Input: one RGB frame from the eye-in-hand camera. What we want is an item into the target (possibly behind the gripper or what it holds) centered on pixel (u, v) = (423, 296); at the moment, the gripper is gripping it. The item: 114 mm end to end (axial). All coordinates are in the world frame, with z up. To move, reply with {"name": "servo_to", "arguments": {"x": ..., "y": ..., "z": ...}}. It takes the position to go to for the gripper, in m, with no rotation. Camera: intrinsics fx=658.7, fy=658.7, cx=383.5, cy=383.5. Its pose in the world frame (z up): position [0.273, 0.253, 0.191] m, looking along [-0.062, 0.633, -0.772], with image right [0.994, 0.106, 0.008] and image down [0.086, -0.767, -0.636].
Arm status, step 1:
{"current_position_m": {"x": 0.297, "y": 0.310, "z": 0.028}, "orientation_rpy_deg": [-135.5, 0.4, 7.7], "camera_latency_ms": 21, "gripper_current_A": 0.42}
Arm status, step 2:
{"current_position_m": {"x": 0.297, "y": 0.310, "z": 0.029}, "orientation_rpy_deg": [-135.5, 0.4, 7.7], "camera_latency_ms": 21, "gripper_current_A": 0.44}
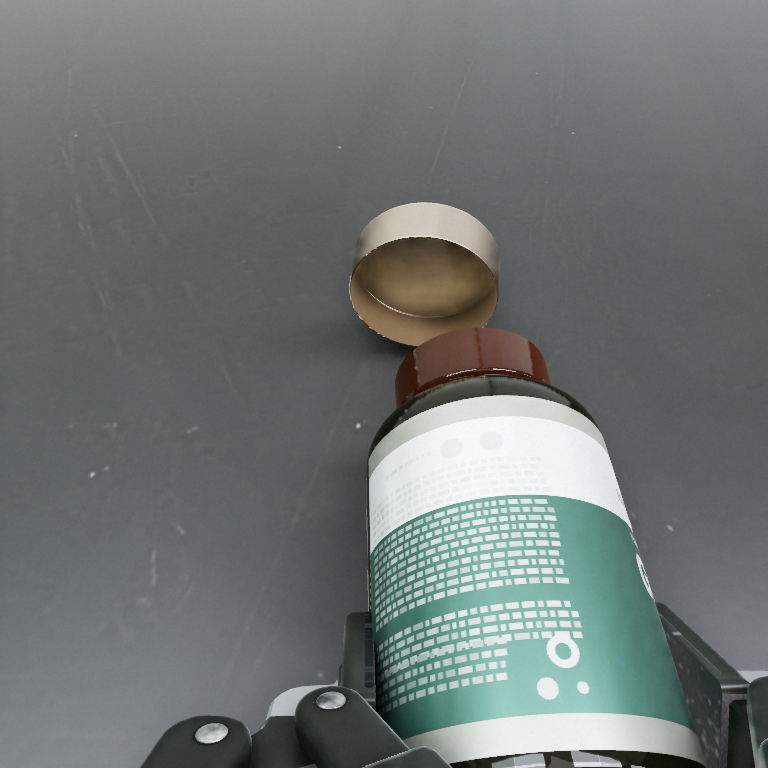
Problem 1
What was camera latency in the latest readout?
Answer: 21 ms

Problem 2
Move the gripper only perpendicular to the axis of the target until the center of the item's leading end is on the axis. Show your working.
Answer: Now at {"x": 0.297, "y": 0.310, "z": 0.029}
Move by {"x": -0.017, "y": 0.000, "z": -0.007}
x: 0.297 - 0.017 = 0.280
y: 0.310 + 0.000 = 0.310
z: 0.029 - 0.007 = 0.022
Final answer: {"name": "servo_to", "arguments": {"x": 0.280, "y": 0.310, "z": 0.022}}

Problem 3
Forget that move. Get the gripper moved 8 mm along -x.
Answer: {"name": "servo_to", "arguments": {"x": 0.289, "y": 0.310, "z": 0.029}}

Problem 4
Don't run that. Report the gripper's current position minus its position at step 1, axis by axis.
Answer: {"x": 0.000, "y": 0.000, "z": 0.001}
